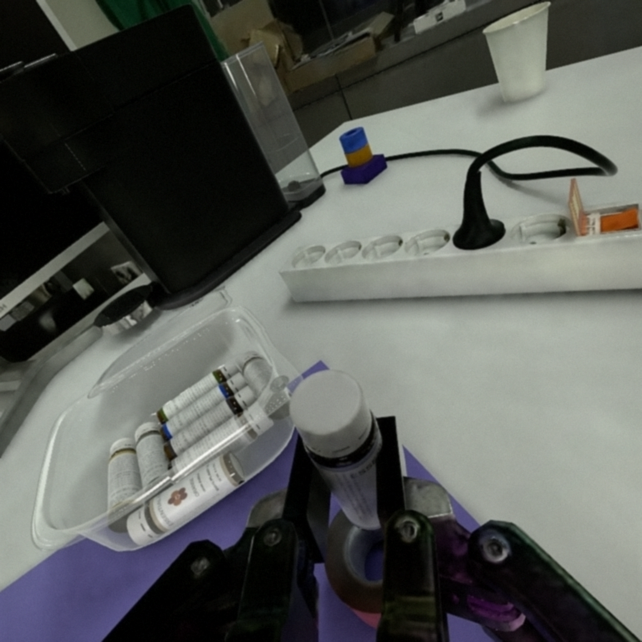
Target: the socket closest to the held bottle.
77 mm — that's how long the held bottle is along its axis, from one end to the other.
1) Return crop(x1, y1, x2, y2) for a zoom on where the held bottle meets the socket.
crop(260, 322, 580, 642)
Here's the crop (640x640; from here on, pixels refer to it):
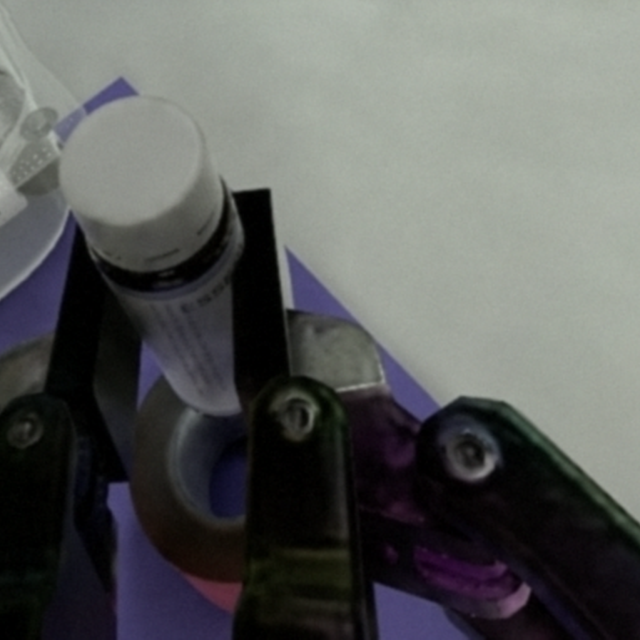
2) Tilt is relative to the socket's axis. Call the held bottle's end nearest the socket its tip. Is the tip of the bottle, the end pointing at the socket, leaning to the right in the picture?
No
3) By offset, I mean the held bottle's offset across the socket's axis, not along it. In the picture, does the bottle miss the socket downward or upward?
It misses upward in the picture.
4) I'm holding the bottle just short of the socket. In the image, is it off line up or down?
up
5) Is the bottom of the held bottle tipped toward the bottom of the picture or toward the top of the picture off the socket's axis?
Up
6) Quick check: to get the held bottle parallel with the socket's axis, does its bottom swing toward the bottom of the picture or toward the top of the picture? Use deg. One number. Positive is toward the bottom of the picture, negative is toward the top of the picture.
7
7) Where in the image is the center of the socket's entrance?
(229, 450)
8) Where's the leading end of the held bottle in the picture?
(224, 360)
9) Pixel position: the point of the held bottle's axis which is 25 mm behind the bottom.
(200, 309)
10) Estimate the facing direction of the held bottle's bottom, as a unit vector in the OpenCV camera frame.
[0.26, 0.68, 0.68]
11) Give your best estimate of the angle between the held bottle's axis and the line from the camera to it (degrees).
22
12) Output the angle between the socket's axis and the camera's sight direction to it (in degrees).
27
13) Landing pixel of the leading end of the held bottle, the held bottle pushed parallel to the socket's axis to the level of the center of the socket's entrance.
(272, 432)
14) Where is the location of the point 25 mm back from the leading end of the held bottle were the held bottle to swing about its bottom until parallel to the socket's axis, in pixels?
(181, 296)
